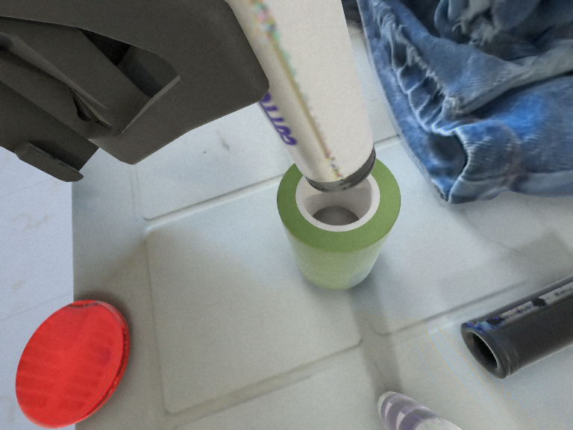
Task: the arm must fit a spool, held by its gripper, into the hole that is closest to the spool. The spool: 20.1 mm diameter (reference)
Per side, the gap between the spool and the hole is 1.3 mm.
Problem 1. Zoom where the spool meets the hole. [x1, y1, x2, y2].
[190, 0, 540, 350]
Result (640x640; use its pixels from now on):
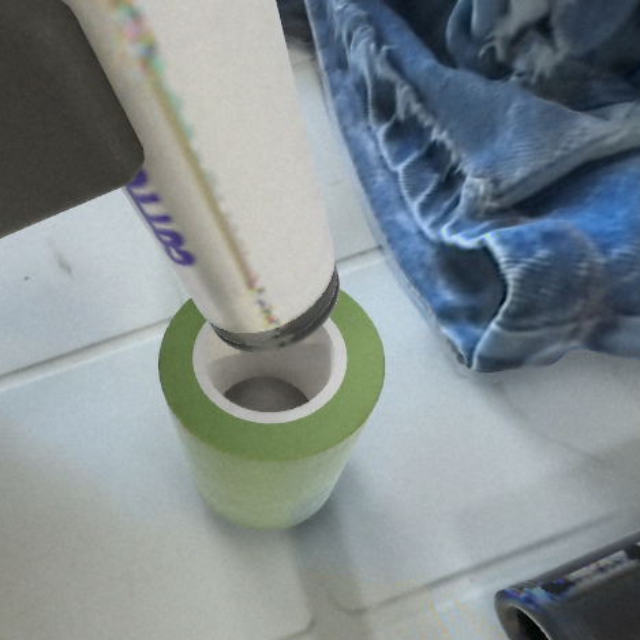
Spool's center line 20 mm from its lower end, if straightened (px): (278, 188)

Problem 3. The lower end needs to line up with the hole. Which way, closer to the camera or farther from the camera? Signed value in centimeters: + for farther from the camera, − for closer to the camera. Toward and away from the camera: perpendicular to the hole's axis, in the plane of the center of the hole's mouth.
0.0
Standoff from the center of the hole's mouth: 1.6 cm
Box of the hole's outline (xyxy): [203, 302, 334, 412]
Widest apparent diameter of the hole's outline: 131 px
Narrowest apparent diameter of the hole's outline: 110 px
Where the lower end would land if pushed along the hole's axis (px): (267, 353)
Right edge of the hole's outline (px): (335, 357)
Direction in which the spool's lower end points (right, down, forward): [0.41, 0.45, 0.80]
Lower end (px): (271, 297)
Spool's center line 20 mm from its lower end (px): (228, 196)
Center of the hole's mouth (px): (268, 354)
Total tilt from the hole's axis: 17°
